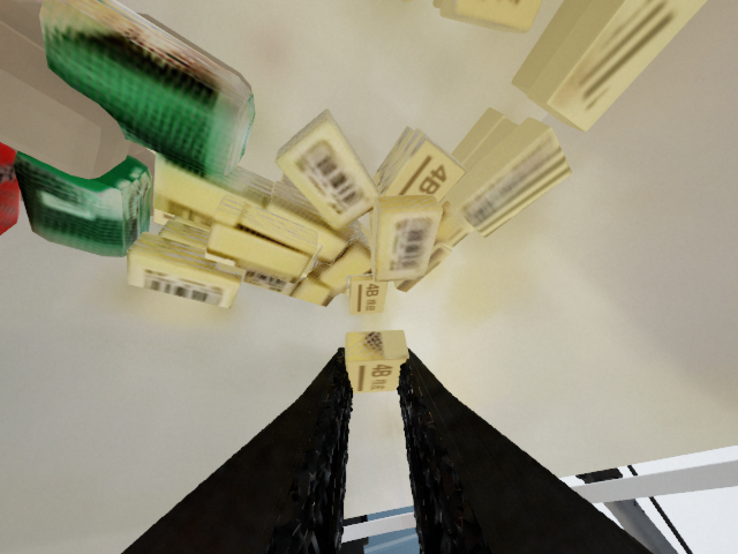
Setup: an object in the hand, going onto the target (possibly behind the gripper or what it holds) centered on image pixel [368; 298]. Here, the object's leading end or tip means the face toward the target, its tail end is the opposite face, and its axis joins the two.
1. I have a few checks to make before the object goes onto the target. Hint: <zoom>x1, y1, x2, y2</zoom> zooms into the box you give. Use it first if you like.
<zoom>300, 240, 460, 400</zoom>
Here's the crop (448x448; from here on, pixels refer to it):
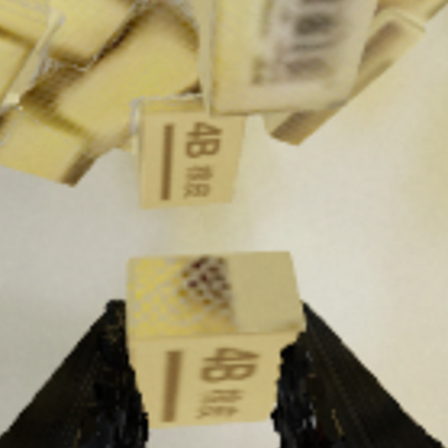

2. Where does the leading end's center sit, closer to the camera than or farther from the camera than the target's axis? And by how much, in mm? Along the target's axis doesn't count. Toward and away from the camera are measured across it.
Closer, 4.1 mm

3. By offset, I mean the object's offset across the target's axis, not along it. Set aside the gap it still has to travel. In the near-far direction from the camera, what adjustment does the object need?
Move it farther from the camera.

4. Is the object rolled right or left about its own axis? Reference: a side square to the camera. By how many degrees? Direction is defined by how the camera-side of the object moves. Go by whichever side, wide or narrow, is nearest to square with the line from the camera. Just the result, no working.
Right, 6°

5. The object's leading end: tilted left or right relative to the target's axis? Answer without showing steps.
Right

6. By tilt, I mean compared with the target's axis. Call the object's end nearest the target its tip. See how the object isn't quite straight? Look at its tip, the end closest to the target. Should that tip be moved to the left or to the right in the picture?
Left

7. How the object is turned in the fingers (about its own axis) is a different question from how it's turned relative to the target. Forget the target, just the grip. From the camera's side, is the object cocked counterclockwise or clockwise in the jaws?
clockwise

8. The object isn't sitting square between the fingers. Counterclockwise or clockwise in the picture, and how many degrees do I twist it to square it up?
Counterclockwise, 5°
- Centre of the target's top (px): (191, 163)
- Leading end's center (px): (201, 308)
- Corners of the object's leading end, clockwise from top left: (125, 253), (292, 246), (259, 351), (128, 358)
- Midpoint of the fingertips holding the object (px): (207, 334)
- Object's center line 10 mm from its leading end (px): (208, 379)
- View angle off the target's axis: 52°
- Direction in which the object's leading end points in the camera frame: [-0.08, -0.73, 0.68]
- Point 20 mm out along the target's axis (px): (208, 262)
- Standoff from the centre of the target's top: 29.6 mm
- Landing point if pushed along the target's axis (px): (177, 150)
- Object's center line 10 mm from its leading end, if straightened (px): (212, 378)
